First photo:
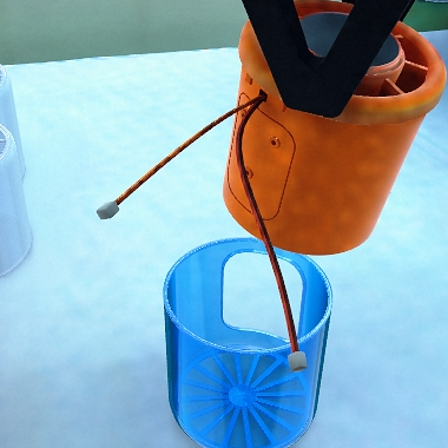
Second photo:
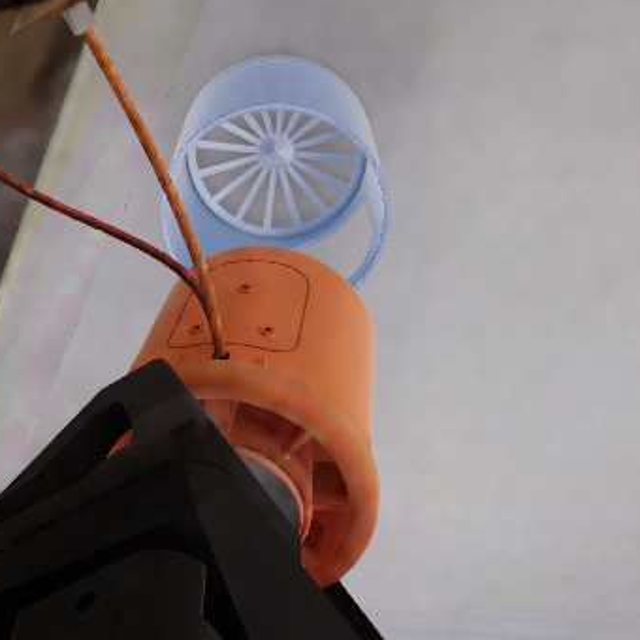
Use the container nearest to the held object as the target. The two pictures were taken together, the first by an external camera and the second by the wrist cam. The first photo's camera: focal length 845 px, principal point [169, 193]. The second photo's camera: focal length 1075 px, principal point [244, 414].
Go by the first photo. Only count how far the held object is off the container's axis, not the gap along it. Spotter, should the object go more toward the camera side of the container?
Yes
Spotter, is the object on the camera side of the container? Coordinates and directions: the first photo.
No
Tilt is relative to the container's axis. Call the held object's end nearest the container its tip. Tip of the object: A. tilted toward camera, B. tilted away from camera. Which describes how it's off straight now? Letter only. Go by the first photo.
B
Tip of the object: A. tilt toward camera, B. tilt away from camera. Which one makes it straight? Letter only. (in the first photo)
A
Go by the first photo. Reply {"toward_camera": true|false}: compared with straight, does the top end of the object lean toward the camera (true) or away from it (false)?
{"toward_camera": true}
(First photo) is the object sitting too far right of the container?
yes
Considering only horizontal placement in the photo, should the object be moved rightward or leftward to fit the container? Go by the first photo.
It should be moved leftward.
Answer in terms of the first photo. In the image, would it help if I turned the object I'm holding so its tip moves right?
Yes
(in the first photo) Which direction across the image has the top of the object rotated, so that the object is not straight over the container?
Right
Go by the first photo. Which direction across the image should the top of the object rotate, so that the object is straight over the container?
Left
